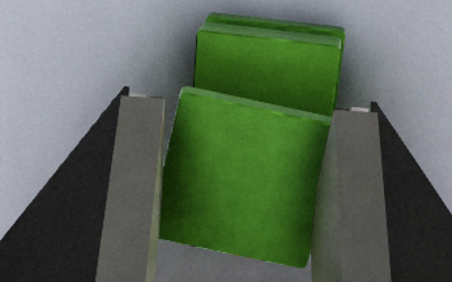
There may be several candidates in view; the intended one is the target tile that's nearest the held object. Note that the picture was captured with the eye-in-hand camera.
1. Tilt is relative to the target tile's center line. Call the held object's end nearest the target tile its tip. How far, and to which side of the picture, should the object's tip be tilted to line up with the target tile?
8° to the right
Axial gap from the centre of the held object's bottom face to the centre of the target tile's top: 28.2 mm
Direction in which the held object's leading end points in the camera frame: [0.04, -0.38, 0.92]
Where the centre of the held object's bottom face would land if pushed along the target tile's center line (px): (264, 106)
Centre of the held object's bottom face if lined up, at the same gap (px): (242, 173)

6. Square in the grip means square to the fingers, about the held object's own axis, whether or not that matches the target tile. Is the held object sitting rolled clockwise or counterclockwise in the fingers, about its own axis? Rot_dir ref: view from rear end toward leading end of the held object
Clockwise

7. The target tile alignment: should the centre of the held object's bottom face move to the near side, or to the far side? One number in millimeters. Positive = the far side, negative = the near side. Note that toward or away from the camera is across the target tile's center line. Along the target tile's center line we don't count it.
-0.2

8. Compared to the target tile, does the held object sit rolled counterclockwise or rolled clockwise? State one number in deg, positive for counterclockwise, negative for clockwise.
-9
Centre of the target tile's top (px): (261, 104)
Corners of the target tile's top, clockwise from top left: (195, 29), (341, 45), (324, 177), (187, 159)
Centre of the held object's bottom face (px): (245, 175)
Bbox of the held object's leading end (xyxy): [148, 84, 347, 260]
